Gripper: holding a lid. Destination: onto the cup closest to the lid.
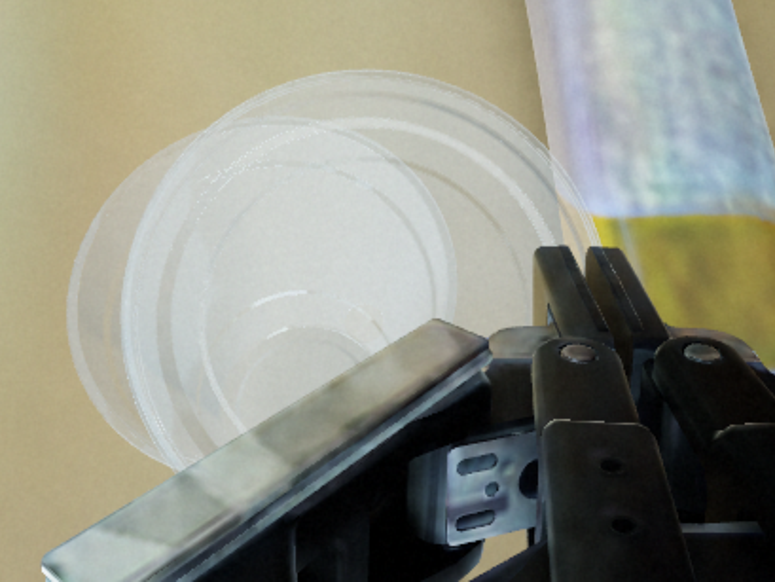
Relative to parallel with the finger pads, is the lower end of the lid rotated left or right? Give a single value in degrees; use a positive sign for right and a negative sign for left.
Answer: 0
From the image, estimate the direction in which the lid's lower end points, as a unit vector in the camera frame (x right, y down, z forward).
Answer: [0.00, -0.02, 1.00]
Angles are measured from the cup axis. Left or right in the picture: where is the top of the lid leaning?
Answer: Left
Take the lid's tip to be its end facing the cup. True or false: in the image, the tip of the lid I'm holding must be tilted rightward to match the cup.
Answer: False
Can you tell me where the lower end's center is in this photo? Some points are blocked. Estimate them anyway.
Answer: (366, 313)
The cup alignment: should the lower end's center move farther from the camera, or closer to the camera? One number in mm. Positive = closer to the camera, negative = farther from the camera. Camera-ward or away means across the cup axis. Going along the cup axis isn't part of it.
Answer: -26.1
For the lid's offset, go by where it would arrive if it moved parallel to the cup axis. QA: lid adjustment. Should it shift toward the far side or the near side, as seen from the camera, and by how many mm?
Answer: Far side, 26.1 mm
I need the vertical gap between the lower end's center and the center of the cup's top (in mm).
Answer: 29.4
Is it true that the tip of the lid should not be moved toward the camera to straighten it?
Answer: No
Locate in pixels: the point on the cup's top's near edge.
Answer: (301, 474)
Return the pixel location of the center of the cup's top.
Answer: (264, 276)
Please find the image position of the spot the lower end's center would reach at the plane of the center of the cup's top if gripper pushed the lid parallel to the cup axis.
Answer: (370, 362)
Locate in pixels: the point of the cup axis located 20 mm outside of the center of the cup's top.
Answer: (252, 239)
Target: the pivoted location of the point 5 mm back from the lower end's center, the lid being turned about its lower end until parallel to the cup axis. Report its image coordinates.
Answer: (365, 304)
